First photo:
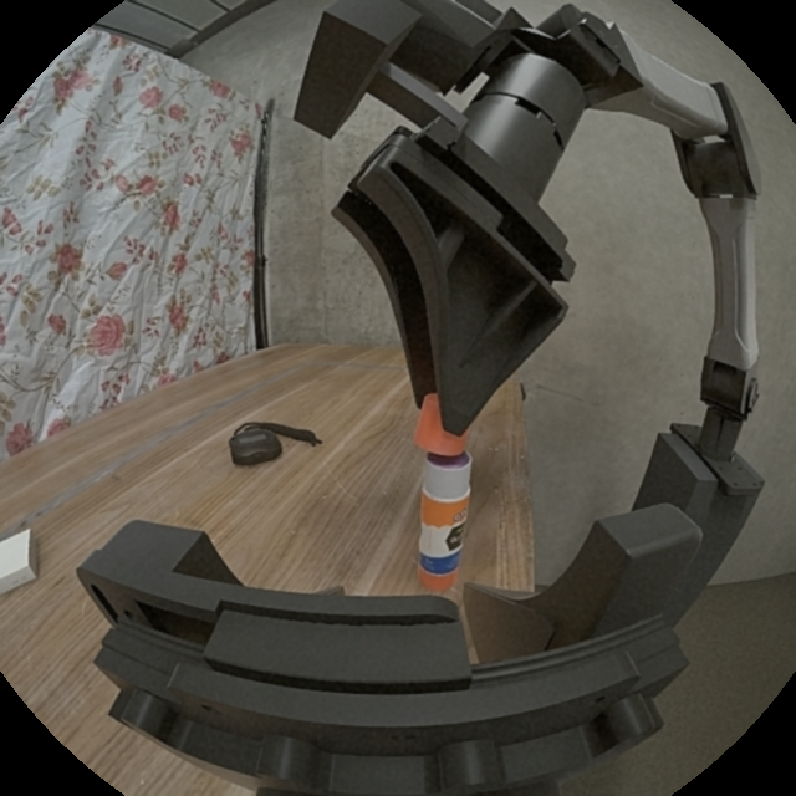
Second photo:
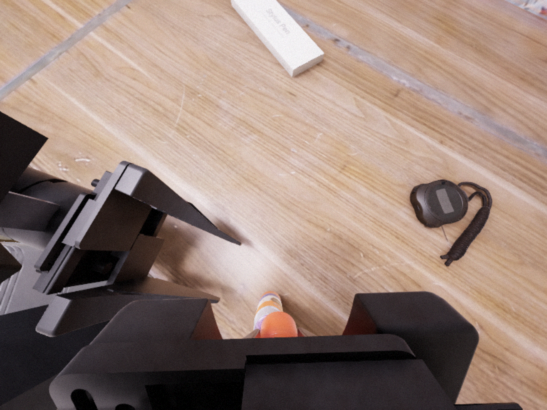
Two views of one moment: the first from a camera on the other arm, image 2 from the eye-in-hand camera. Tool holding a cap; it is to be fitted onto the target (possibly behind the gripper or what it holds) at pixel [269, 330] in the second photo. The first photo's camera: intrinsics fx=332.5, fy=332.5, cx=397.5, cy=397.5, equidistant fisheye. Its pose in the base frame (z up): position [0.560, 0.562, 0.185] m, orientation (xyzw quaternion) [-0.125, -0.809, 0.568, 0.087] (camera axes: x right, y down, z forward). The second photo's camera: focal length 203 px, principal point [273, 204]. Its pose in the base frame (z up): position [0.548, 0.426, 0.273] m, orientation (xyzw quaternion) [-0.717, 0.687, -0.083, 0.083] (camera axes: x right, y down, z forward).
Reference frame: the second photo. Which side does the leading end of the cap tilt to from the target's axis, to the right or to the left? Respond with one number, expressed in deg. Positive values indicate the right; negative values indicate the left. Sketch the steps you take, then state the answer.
Leading end at [278, 329]
10 mm back along its center line: [278, 337]
If it were straight, that would be at [278, 334]
The difference has a component of 0.1 px to the left
At about 1.41 px/mm, that's 0.1 / 1.41 = 0.1 mm
Its back end leans asin(0.1 / 10) = 1° that way, so its leading end points to the right
Answer: 1
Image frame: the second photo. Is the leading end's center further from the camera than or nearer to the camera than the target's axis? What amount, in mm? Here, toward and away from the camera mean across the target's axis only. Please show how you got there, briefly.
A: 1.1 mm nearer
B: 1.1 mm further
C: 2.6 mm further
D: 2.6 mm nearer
The second photo: leading end at [278, 329], target at [269, 330]
The first photo: leading end at [438, 444], target at [448, 457]
Let g be the gap along the axis, d the offset away from the second photo's camera, and s the offset to the right in the second photo
s ≈ 7.3 mm
In the second photo it looks -1.4 mm out along the axis: 0.32 g + 0.95 d - 0.06 s = -1.4
In the first photo it looks 6.5 mm out along the axis: 0.87 g + 0.26 d + 0.43 s = 6.5
Solving: g = 4.6 mm, d = -2.6 mm
Answer: D
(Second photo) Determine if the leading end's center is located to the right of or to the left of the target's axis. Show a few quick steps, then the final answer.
Leading end at [278, 329], target at [269, 330]
Gap along the axis ≈ 4.7 mm
Pushed straight on, it lands at [278, 326]
Its miss has a component of 9.3 px to the right
Scale that way ≈ 1.28 px/mm
Offset = 9.3 / 1.28 = 7.3 mm
Answer: right
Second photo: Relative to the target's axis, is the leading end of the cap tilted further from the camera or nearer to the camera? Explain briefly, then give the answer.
If it were straight, the cap would be seen about 18° from end-on
It's seen about 31° from end-on
Its back end leans 31 - 18 = 13° further from the camera, so its leading end points nearer to the camera
Answer: nearer
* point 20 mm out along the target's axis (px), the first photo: [451, 422]
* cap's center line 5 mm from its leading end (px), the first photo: [440, 435]
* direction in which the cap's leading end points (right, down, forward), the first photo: [-0.21, 0.94, 0.26]
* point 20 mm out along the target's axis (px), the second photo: [268, 341]
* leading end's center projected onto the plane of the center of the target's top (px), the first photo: [438, 452]
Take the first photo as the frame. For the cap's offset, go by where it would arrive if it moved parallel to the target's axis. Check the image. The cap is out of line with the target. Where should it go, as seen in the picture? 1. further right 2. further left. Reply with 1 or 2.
1
